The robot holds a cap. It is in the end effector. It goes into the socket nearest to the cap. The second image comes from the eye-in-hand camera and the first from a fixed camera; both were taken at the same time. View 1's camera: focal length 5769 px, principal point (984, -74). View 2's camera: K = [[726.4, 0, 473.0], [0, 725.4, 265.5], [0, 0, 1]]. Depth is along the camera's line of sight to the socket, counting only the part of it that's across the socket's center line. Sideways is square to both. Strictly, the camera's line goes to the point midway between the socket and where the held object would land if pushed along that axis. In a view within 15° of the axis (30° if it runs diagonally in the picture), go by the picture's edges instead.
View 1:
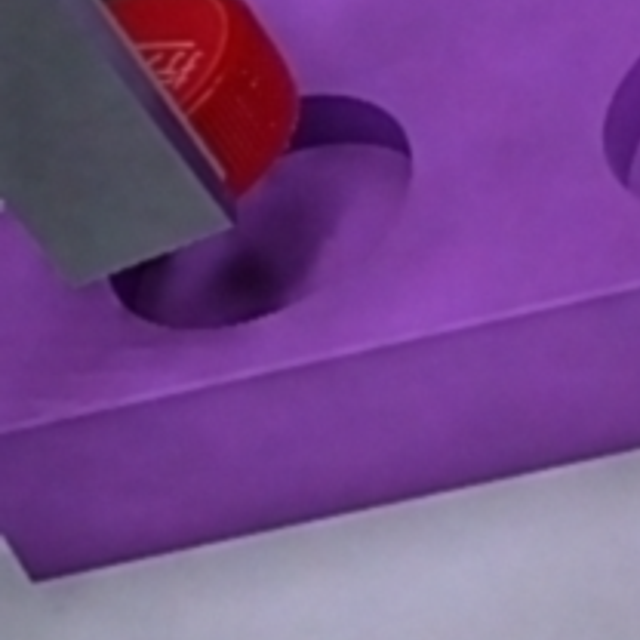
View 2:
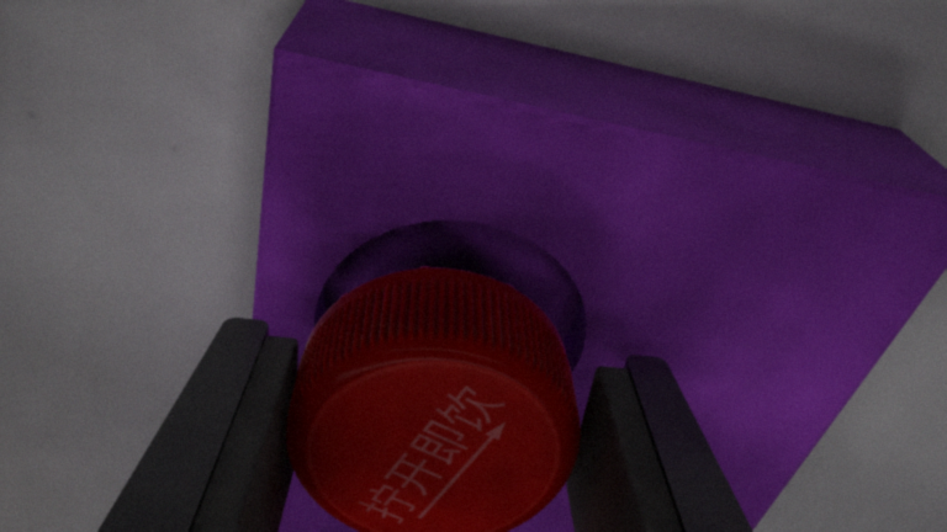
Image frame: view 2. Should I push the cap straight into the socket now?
Not yet. Tilt the cap's rear end 3 deg away from the camera, pivoting on its leading end. Move the cap 4.4 mm away from the camera. Then slide it straight in.
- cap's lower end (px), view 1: (175, 151)
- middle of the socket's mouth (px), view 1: (258, 209)
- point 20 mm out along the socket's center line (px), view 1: (183, 76)
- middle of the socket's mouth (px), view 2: (450, 336)
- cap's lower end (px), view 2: (436, 376)
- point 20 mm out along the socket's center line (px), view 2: (448, 456)
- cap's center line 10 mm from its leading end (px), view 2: (434, 441)
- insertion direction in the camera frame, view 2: [-0.01, -0.57, 0.82]
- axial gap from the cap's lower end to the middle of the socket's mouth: 12.3 mm
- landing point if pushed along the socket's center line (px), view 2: (439, 309)
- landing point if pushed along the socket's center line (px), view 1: (221, 233)
